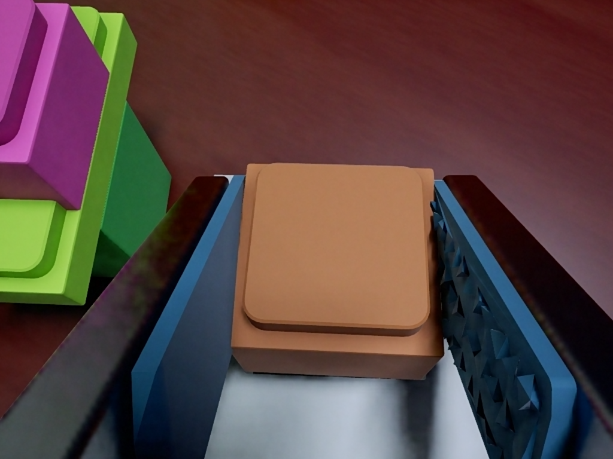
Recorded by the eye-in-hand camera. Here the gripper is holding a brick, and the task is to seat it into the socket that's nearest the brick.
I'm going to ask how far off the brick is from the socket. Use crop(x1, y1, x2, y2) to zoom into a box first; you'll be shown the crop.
crop(160, 119, 500, 459)
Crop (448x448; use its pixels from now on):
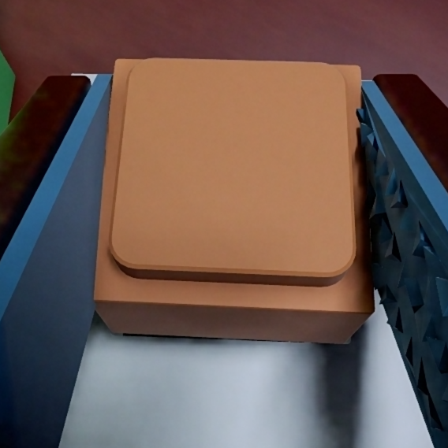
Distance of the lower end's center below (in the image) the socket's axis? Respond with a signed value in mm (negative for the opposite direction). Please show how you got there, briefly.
Lower end at (230, 226), socket at (232, 222)
Gap along the axis ≈ 6.6 mm
Pushed straight in, it lands at (229, 237)
Its miss has a component of 14.2 px toward the bottom of the picture
Scale that way ≈ 6.35 px/mm
Offset = 14.2 / 6.35 = 2.2 mm
=> +2.2
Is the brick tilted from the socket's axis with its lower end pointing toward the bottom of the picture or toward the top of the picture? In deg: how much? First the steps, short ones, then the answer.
Lower end at (230, 226)
20 mm back along its center line: (233, 170)
If it were straight, that would be at (234, 183)
The difference has a component of 12.6 px toward the top of the picture
At about 8.07 px/mm, that's 12.6 / 8.07 = 1.6 mm
Its tail end leans asin(1.6 / 20) = 5° that way, so its lower end points toward the bottom of the picture
=> 5° down
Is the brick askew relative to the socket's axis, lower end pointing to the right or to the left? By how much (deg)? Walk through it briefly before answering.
Lower end at (230, 226)
20 mm back along its center line: (233, 170)
If it were straight, that would be at (234, 183)
The difference has a component of 1.5 px to the left
At about 8.53 px/mm, that's 1.5 / 8.53 = 0.2 mm
Its tail end leans asin(0.2 / 20) = 1° that way, so its lower end points to the right
=> 1° right
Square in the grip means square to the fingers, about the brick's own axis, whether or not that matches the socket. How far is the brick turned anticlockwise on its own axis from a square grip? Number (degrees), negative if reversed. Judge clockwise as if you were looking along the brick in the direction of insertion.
-2
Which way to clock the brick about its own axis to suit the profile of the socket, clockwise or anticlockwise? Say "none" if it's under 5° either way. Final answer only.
none
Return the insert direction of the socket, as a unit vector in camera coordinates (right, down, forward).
[0.03, 0.36, 0.93]
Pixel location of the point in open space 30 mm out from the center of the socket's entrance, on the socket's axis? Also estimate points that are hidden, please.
(239, 155)
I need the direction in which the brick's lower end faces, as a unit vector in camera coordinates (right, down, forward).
[0.03, 0.43, 0.90]
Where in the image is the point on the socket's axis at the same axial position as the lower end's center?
(233, 211)
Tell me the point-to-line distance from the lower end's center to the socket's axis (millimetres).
2.3
